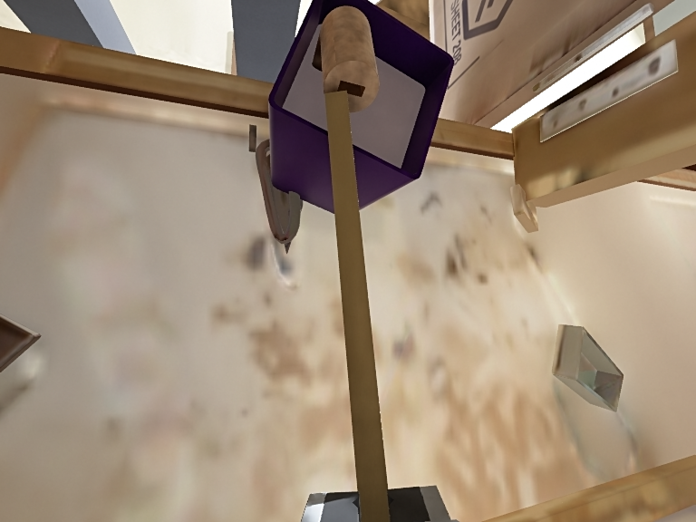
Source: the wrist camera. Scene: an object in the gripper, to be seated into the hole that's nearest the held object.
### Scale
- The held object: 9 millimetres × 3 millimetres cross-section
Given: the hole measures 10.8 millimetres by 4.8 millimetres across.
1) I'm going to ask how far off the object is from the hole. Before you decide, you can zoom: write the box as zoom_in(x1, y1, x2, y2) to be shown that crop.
zoom_in(280, 50, 380, 150)
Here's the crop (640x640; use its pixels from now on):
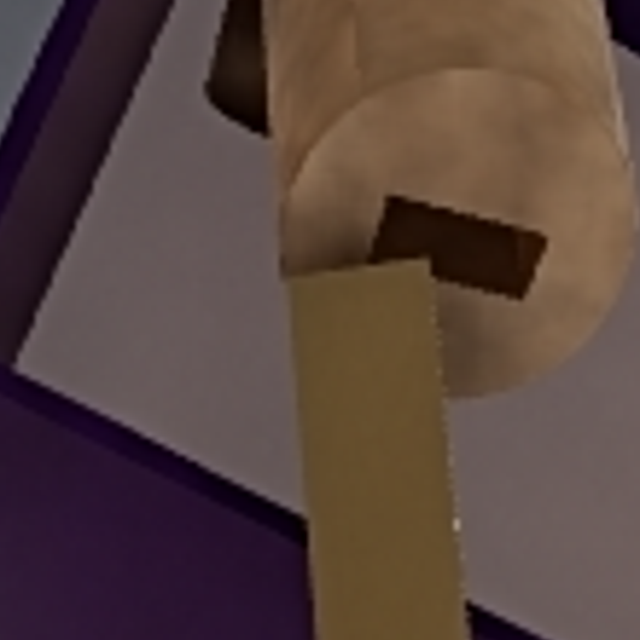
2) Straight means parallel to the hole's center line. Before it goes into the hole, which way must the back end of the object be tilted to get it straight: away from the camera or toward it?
The back end must be tilted 10° toward the camera.
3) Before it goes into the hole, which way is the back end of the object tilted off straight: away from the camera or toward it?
The back end is tilted 10° away from the camera.
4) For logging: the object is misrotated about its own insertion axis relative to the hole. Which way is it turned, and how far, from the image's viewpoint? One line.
counterclockwise 24 degrees
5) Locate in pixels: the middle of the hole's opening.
(458,249)
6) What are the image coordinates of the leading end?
(360,285)
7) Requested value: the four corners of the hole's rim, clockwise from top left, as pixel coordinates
(388,193), (550,235), (524,301), (366,262)
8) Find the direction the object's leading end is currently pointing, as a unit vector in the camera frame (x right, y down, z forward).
[-0.09, -0.97, 0.23]
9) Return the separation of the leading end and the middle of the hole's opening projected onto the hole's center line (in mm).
2 mm
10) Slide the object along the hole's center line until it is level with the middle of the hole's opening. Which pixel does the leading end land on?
(358,260)
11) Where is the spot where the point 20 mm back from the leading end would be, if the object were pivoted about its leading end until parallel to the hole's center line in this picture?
(380,519)
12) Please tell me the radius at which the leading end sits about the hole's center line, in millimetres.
6 mm
